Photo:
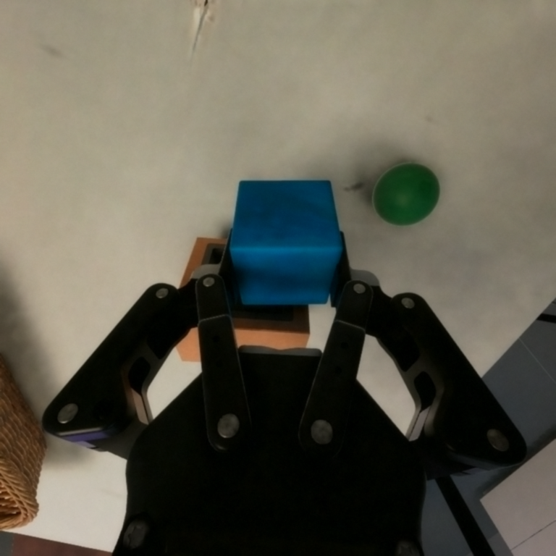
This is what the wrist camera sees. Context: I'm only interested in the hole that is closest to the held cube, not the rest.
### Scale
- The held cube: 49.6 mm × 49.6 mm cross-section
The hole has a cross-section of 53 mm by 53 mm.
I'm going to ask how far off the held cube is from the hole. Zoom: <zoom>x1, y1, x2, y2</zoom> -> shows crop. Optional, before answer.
<zoom>110, 120, 370, 380</zoom>
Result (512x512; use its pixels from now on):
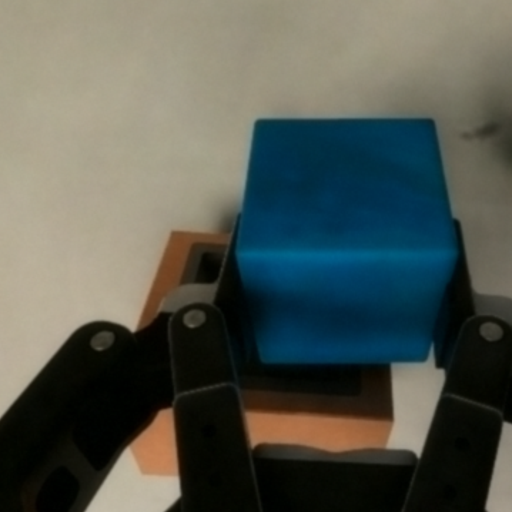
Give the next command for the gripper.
Swing the held cube's rear end 5° right and 6° away from the camera, pivoting on its leading end. Move the held cube 24.6 mm left. Then guide it straight in.
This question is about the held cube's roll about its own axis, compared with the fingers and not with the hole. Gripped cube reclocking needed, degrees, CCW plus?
-3°
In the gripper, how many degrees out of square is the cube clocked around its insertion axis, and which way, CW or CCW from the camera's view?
3° CCW
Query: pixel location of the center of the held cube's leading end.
[342, 297]
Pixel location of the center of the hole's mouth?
[267, 310]
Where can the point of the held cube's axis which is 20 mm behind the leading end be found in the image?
[343, 257]
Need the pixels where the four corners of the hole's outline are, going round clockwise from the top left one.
[203, 251], [346, 262], [345, 382], [169, 370]
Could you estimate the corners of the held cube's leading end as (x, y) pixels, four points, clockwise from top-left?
[271, 241], [412, 241], [427, 364], [260, 365]
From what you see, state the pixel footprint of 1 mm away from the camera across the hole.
2.3
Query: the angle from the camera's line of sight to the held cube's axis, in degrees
36
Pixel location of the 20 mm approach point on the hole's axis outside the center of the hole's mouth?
[266, 267]
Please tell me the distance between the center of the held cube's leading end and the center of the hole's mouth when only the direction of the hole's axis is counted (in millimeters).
9.0
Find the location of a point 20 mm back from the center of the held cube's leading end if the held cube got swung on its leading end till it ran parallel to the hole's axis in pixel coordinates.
[349, 251]
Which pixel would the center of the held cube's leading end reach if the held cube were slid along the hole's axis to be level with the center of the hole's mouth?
[340, 315]
